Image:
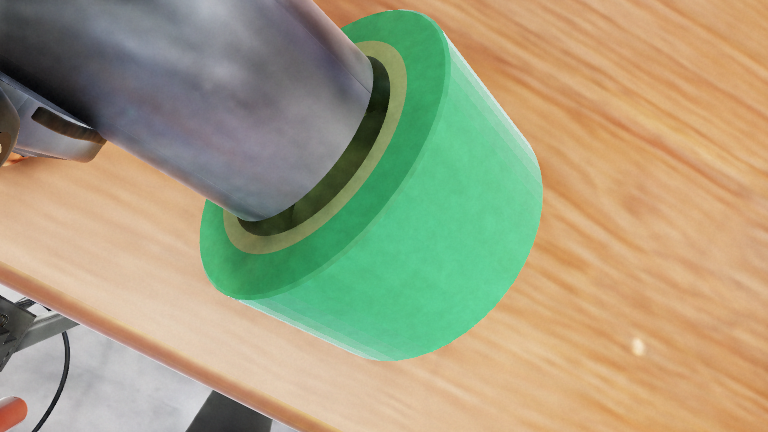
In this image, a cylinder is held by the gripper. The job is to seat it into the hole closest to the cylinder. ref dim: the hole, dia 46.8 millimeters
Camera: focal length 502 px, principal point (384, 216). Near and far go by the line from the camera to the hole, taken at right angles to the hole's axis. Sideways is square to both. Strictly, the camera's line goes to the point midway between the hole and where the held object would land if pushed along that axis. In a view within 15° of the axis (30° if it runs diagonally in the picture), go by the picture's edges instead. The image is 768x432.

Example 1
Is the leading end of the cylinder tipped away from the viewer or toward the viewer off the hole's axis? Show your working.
If it were straight, the cylinder would be seen about 64° from end-on
It's seen about 66° from end-on
Its rear end leans 66 - 64 = 2° away from the viewer, so its leading end points toward the viewer
=> Toward
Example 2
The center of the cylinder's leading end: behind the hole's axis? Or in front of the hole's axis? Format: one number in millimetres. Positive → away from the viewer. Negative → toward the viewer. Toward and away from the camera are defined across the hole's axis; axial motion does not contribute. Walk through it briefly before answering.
Leading end at (295, 132), hole at (305, 140)
Gap along the axis ≈ 4.4 mm
Pushed straight in, it lands at (310, 143)
Its miss has a component of 5.9 px toward the viewer
Scale that way ≈ 2.16 px/mm
Offset = 5.9 / 2.16 = 2.7 mm
=> -2.7
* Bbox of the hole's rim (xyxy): [235, 55, 389, 236]
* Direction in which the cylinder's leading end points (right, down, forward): [0.63, 0.48, 0.61]
